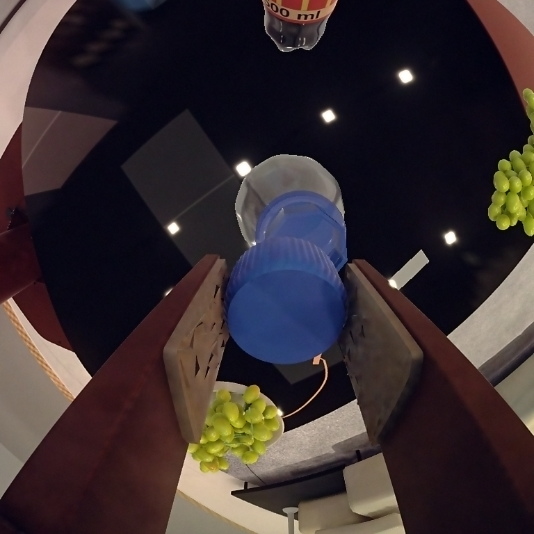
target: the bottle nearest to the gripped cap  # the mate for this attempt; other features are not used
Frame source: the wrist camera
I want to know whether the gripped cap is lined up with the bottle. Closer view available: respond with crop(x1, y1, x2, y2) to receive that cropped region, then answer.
crop(210, 170, 420, 380)
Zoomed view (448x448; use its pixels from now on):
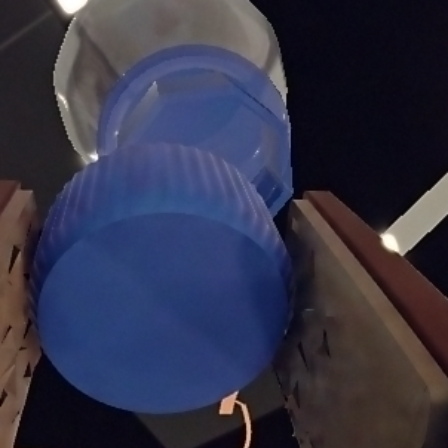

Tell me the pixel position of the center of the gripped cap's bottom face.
(158, 252)

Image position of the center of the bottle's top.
(207, 173)

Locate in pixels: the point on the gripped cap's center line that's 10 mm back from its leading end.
(161, 294)

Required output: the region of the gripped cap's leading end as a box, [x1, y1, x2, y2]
[42, 142, 272, 342]

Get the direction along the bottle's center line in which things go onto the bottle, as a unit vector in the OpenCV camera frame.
[0.02, -0.36, 0.93]

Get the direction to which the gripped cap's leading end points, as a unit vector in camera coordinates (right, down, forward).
[0.02, -0.43, 0.90]

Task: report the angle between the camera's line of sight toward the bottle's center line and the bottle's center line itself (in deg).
19°

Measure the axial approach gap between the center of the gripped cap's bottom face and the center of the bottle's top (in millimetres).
6 mm

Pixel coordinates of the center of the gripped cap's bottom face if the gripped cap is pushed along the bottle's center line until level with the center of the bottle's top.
(156, 235)

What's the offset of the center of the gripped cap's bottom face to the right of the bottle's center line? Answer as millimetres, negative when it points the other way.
-9

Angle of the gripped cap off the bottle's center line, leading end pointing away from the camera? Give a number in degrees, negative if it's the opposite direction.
-4

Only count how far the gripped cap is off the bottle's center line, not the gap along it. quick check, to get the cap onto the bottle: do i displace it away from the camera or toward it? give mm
toward the camera, 7 mm

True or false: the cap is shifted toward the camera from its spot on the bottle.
False
